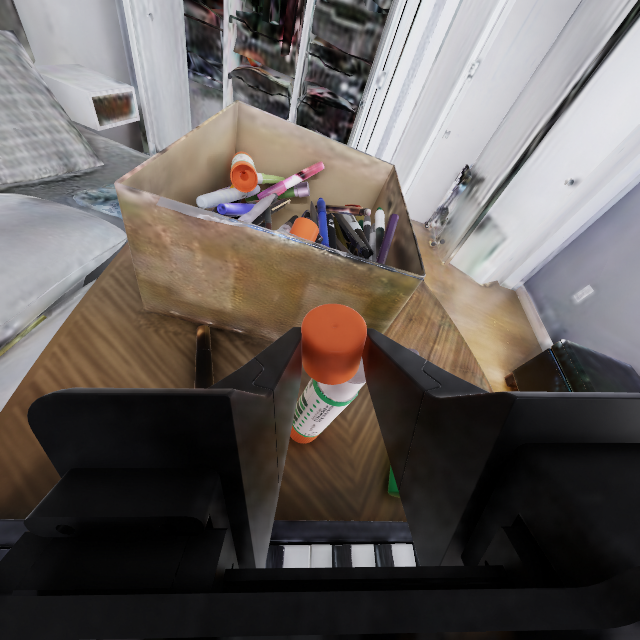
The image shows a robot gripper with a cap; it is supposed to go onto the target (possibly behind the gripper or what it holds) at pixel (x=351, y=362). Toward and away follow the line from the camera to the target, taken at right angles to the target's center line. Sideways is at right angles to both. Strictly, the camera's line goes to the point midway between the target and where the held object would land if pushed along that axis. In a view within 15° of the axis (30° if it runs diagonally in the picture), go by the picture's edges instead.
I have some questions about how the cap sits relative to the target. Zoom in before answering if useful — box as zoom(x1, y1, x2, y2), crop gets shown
zoom(240, 260, 440, 460)
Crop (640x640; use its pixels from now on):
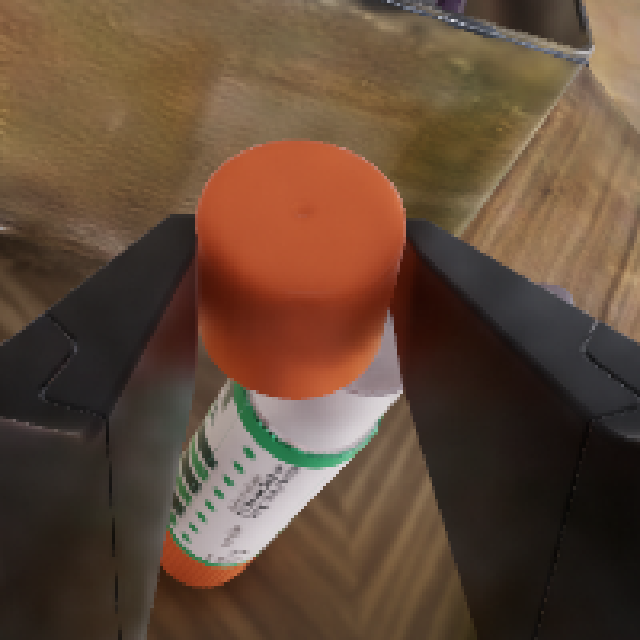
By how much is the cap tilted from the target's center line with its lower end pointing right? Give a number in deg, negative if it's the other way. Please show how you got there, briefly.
Lower end at (290,316)
20 mm back along its center line: (300,225)
If it were straight, that would be at (343,234)
The difference has a component of 39.5 px left
At about 8.18 px/mm, that's 39.5 / 8.18 = 4.8 mm
Its upper end leans asin(4.8 / 20) = 14° that way, so its lower end points right
So: 14
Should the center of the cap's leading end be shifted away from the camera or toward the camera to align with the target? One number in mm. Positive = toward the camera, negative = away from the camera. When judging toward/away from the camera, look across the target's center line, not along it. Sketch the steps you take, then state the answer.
Lower end at (290,316), target at (356,327)
Gap along the axis ≈ 7.3 mm
Pushed straight on, it lands at (274,341)
Its miss has a component of 60.1 px toward the camera
Scale that way ≈ 5.38 px/mm
Offset = 60.1 / 5.38 = 11.2 mm
So: -11.2
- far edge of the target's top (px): (387,281)
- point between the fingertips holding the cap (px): (292,254)
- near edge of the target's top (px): (322,379)
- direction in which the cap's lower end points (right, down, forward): [-0.03, 0.67, 0.75]
